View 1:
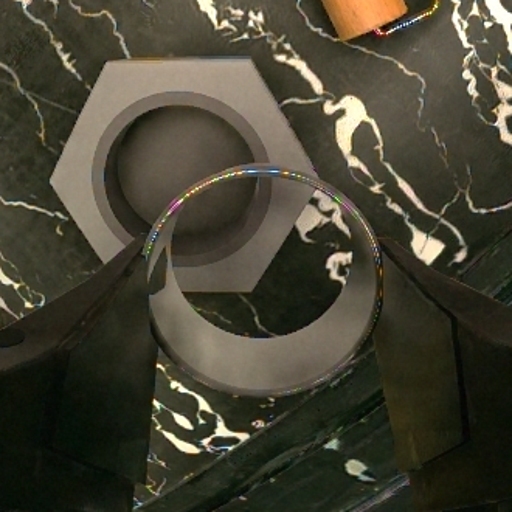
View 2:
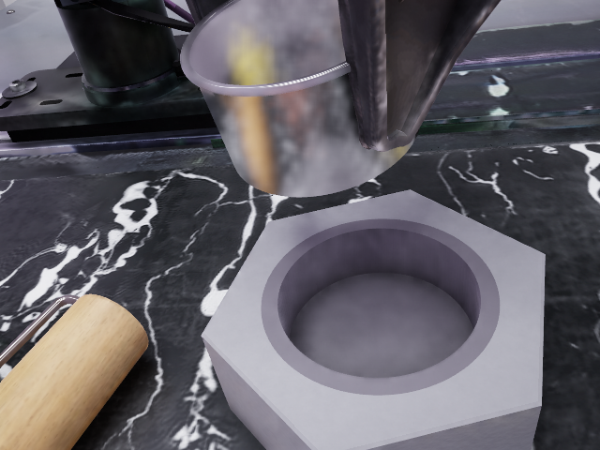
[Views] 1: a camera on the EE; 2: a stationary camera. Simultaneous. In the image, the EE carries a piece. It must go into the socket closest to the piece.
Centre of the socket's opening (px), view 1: (179, 183)
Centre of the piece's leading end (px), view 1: (261, 255)
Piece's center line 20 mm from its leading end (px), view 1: (261, 273)
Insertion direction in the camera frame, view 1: [-0.03, -0.19, 0.98]
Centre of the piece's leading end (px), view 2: (323, 129)
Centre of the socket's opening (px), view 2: (376, 292)
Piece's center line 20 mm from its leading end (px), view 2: (307, 70)
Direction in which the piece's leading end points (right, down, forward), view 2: [0.25, 0.68, 0.69]
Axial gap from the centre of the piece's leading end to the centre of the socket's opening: 39.4 mm
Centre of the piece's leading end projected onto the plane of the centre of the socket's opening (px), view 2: (336, 230)
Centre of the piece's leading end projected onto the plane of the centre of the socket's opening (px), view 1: (259, 213)
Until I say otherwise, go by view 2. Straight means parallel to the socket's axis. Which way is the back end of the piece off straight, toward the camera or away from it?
Toward the camera, by 6.4°.
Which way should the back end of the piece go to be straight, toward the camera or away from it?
Away from the camera, by 6.4°.
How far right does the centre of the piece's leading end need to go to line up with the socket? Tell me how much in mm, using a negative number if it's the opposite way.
+10.4
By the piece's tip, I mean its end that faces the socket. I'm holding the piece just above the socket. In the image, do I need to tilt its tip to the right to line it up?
No
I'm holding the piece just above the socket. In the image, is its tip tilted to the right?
Yes
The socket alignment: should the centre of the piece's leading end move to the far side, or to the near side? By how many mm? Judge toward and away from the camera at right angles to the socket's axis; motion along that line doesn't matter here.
Near side, 30.4 mm
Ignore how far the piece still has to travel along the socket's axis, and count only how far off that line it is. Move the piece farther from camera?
No
